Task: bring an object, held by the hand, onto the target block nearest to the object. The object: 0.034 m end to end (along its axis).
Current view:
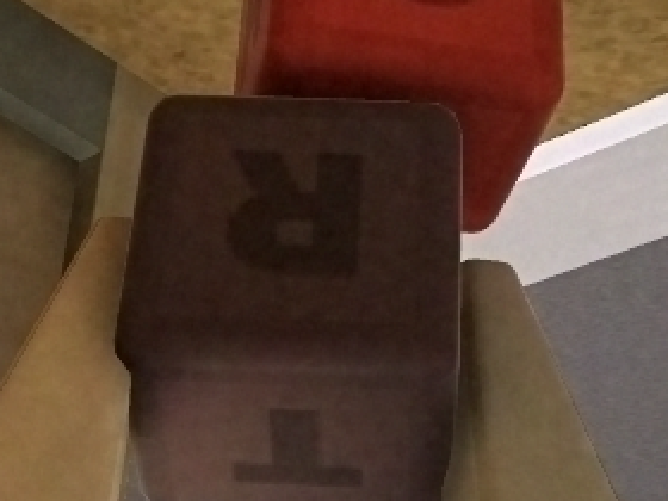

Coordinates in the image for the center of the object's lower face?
[308, 179]

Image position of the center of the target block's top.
[388, 155]

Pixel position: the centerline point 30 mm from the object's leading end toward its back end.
[290, 411]

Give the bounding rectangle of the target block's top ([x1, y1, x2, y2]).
[230, 56, 562, 242]

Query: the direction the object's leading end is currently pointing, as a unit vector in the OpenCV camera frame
[0.06, -0.73, 0.68]

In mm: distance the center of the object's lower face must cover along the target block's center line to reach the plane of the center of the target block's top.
4 mm

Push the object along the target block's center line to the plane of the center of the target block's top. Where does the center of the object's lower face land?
[310, 149]

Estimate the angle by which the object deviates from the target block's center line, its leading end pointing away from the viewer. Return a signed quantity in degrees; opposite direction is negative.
5

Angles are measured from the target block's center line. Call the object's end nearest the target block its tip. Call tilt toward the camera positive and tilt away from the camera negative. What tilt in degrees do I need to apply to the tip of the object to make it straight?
+5°

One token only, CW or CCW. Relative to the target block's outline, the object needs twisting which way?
CW

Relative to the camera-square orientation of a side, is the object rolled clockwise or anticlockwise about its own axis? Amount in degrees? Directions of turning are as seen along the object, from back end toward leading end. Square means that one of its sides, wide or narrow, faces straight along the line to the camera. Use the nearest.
Anticlockwise, 4 degrees

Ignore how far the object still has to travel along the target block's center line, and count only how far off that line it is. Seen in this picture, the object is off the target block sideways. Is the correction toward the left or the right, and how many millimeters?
Toward the right, 9 mm

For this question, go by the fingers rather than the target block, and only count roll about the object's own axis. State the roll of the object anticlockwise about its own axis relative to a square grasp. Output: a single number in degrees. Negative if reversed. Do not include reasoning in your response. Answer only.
8
